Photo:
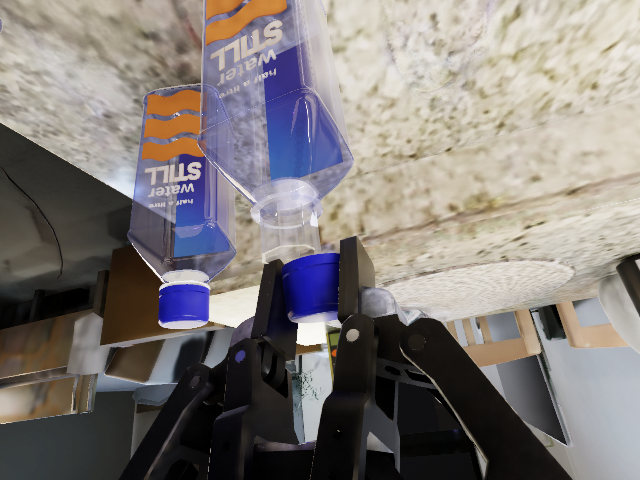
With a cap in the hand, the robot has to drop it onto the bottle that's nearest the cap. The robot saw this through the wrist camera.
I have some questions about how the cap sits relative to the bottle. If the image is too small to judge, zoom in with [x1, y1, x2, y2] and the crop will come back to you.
[250, 210, 430, 390]
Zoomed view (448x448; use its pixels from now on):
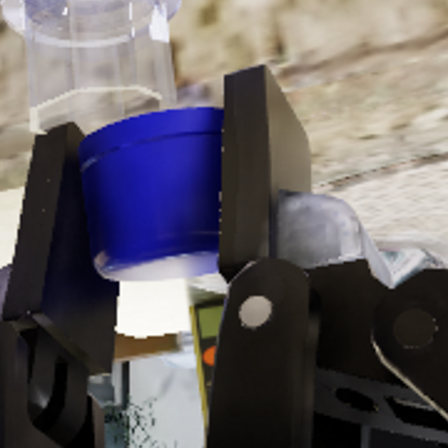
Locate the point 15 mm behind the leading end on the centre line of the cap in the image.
[180, 223]
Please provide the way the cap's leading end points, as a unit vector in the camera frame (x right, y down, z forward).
[-0.14, -0.92, 0.35]
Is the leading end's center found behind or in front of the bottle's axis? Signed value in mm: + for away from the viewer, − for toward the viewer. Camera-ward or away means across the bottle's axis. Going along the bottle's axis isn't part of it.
+5
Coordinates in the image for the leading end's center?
[168, 138]
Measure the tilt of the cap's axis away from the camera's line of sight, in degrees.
73°
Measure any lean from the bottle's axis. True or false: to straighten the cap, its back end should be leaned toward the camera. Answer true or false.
true
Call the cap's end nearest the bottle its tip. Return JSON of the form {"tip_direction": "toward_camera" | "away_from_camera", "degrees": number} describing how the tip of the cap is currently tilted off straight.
{"tip_direction": "toward_camera", "degrees": 3}
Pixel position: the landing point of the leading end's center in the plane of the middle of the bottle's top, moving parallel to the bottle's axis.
[166, 120]
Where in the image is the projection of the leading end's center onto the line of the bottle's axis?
[104, 134]
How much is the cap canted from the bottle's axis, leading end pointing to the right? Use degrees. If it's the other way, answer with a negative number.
-1
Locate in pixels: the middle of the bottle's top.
[102, 116]
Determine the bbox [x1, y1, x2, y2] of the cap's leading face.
[78, 107, 258, 165]
